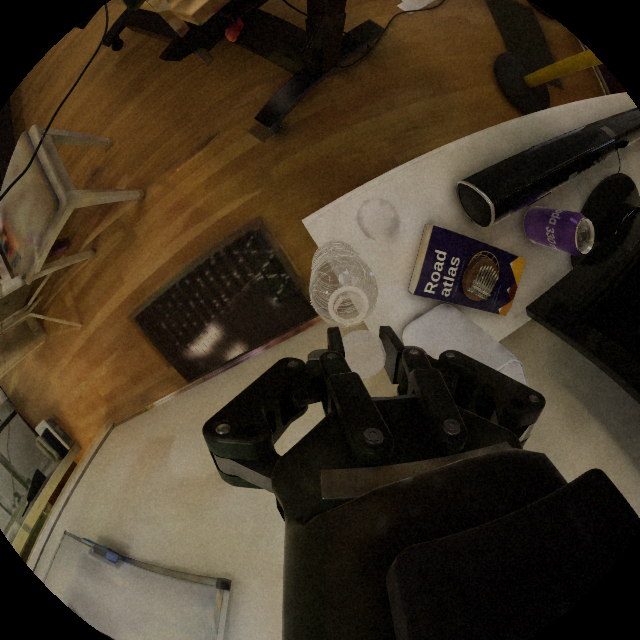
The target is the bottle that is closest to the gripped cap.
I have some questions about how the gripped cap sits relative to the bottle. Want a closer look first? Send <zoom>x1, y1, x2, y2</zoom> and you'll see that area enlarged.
<zoom>320, 270, 430, 380</zoom>
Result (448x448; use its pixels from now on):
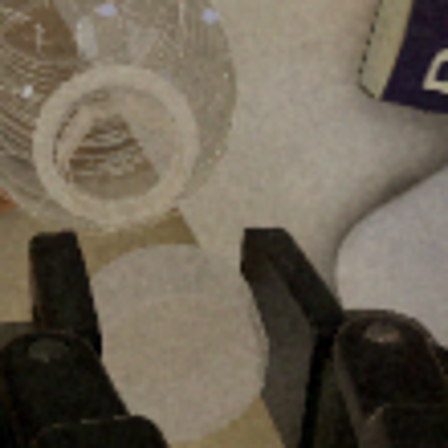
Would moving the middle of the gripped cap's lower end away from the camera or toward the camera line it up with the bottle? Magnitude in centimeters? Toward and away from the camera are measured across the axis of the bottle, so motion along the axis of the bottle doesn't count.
1.16 cm toward
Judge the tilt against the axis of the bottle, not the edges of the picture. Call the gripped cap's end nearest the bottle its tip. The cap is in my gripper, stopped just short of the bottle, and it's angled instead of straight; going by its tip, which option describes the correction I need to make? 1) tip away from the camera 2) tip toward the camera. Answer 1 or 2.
1
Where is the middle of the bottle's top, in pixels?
(123, 172)
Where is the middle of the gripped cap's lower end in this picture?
(162, 321)
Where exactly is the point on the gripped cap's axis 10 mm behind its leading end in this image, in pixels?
(172, 360)
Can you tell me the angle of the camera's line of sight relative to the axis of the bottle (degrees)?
23
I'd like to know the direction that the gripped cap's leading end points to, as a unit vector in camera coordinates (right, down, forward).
[-0.02, -0.50, 0.87]
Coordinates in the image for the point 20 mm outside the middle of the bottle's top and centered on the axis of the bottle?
(137, 218)
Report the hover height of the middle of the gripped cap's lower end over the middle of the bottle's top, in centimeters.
3.41
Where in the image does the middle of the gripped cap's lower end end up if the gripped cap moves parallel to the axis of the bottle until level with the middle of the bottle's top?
(137, 228)
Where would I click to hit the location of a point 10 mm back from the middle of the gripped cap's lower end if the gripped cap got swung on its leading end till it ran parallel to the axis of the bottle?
(172, 355)
